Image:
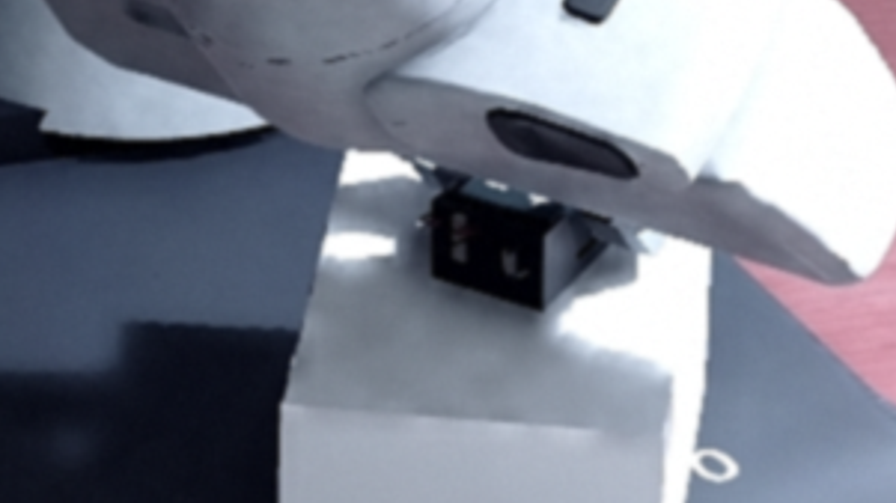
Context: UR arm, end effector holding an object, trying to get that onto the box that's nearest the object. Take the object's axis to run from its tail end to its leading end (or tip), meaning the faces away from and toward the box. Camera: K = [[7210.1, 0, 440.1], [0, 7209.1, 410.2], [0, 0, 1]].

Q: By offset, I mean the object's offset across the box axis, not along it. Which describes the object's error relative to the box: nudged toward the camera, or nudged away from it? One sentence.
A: It's nudged away from the camera.
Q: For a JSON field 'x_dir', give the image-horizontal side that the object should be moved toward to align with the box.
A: left
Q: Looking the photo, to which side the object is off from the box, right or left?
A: Right
